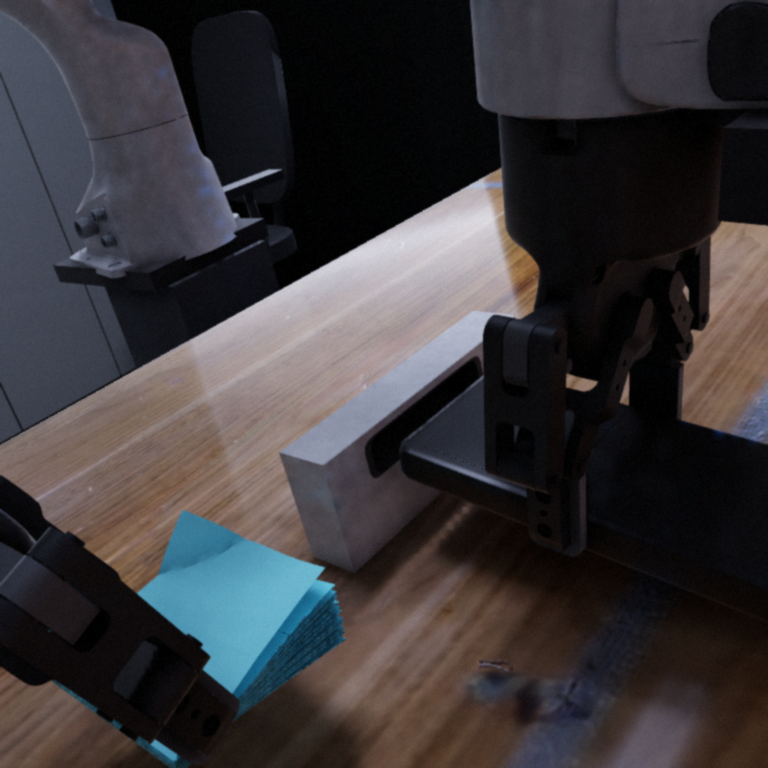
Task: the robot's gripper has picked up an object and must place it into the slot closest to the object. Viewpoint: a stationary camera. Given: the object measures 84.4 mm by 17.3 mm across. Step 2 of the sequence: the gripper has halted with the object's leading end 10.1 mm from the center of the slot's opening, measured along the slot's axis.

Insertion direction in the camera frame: [-0.74, -0.14, 0.65]
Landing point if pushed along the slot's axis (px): [429, 413]
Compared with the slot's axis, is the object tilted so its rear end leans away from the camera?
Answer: Yes
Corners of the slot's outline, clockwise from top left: [368, 441], [475, 356], [481, 389], [377, 476]
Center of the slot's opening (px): [429, 413]
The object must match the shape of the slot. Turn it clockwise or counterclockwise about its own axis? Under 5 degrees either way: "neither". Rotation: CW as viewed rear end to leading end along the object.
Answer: neither
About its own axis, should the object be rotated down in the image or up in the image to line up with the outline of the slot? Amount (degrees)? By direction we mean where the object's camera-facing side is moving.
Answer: 1 degree down
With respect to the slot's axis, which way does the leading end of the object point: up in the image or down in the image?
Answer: Up
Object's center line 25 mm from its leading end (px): [489, 431]
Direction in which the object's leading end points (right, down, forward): [-0.77, -0.25, 0.58]
